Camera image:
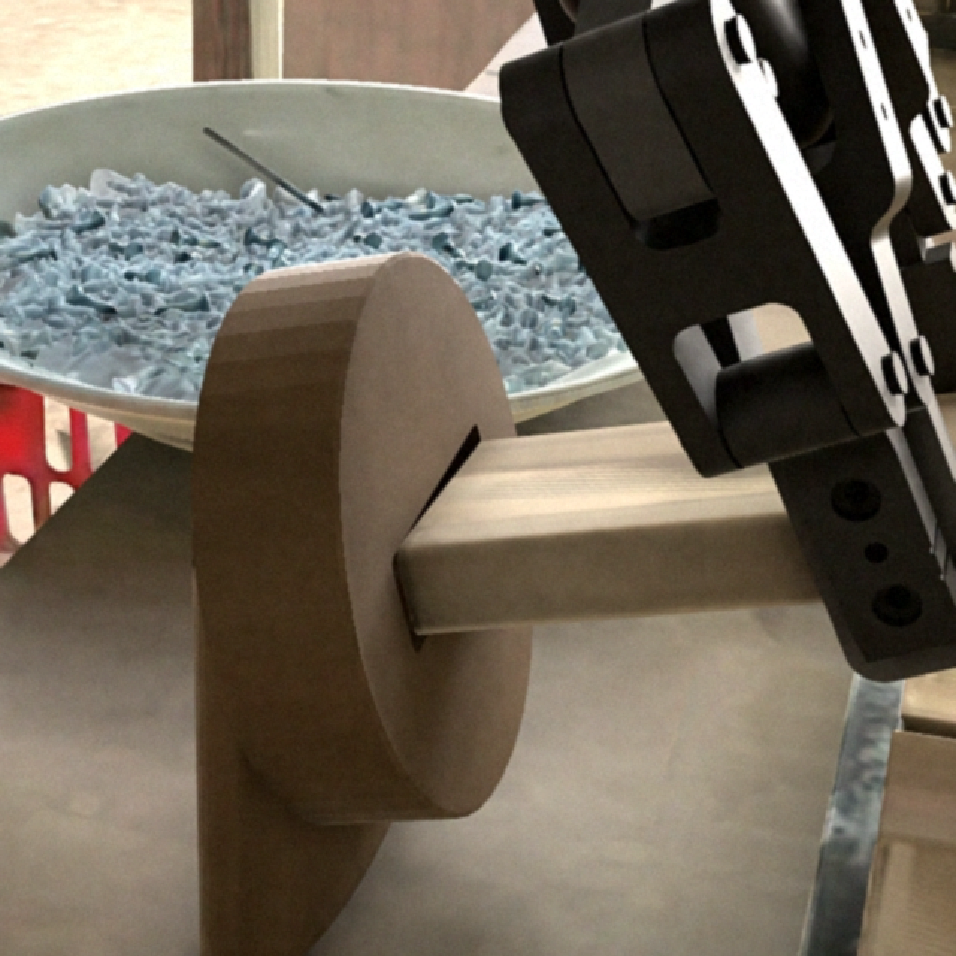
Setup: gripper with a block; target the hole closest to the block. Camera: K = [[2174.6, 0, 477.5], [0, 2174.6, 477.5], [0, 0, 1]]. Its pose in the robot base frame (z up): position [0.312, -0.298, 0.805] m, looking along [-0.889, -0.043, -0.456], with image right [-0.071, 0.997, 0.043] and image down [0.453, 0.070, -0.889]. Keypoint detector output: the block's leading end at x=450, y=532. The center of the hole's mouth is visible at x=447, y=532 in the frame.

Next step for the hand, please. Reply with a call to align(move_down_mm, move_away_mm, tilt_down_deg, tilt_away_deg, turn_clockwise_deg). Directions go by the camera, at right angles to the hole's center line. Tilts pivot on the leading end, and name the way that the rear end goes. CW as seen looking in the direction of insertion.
align(-0.1, -0.5, 0, 0, -5)
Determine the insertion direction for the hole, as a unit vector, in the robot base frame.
[-0.18, -0.95, -0.27]
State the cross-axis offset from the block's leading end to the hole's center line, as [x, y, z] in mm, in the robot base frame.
[0.4, -0.2, 0.3]
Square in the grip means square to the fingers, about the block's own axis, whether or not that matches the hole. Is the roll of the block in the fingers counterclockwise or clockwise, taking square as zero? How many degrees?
6° clockwise
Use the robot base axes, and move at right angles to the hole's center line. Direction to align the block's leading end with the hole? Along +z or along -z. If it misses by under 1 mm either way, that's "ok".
ok
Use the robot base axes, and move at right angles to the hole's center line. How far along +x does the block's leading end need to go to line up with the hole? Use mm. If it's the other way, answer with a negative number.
0
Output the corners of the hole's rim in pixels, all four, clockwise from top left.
x=476, y=420, x=497, y=507, x=415, y=657, x=390, y=561
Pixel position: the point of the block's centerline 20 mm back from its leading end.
x=575, y=521
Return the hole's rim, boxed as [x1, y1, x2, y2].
[390, 420, 497, 657]
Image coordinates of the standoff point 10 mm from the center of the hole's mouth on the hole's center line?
x=509, y=527
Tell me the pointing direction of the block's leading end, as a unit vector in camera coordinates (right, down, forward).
[-0.94, 0.10, 0.32]
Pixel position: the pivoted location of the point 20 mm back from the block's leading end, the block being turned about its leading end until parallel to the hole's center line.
x=575, y=521
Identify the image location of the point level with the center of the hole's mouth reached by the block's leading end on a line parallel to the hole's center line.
x=449, y=532
